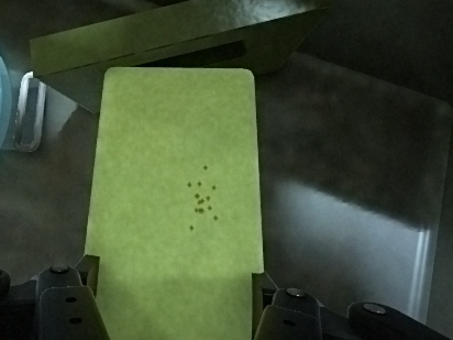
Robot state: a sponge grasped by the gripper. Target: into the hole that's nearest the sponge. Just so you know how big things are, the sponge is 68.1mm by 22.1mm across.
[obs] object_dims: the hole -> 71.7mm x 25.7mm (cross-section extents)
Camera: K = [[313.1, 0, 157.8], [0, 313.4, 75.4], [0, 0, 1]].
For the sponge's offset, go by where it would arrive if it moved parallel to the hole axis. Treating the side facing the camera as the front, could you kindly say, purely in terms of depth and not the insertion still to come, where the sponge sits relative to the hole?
In front of it
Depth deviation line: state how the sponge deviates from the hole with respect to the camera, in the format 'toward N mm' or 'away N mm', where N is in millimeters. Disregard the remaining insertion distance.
toward 12 mm
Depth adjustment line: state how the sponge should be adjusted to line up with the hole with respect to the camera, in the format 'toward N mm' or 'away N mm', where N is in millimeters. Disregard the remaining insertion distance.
away 12 mm
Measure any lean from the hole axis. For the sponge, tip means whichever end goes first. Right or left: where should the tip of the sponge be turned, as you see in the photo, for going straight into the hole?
left
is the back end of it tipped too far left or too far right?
left
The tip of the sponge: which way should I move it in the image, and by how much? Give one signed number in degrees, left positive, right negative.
15°
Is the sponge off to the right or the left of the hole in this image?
The left
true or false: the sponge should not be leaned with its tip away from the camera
true
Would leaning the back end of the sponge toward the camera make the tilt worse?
Yes
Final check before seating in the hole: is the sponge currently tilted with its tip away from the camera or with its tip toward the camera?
It is tilted with its tip 3° away from the camera.
